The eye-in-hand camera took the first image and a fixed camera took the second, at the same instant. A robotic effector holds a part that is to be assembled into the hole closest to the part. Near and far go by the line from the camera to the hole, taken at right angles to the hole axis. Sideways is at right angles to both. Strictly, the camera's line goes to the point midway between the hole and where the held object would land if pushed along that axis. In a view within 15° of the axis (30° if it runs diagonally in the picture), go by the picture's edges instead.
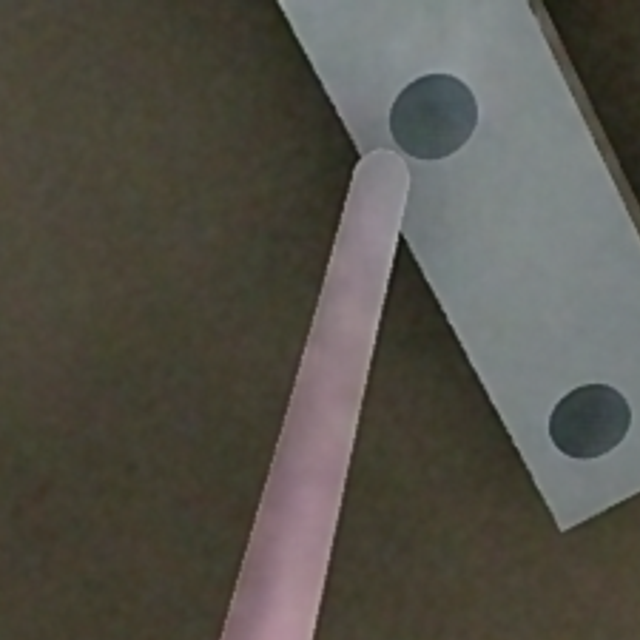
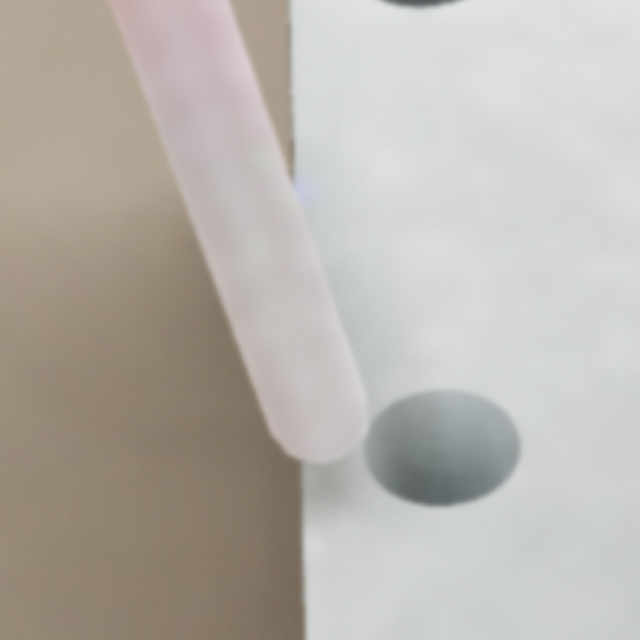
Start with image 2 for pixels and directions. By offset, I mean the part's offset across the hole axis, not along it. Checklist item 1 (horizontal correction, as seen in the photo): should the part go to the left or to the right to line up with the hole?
Right
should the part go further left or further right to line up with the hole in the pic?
further right
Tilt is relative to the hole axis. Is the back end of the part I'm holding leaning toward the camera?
No.
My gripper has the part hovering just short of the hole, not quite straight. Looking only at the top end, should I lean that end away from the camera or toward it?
Toward the camera.
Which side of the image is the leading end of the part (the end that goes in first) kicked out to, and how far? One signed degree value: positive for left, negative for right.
-13.2°
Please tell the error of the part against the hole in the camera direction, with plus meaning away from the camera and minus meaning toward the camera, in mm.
-1.0 mm
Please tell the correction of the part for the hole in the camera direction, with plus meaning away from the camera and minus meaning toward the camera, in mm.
+1.0 mm
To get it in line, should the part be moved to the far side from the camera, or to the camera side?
To the far side from the camera, 1.0 mm.
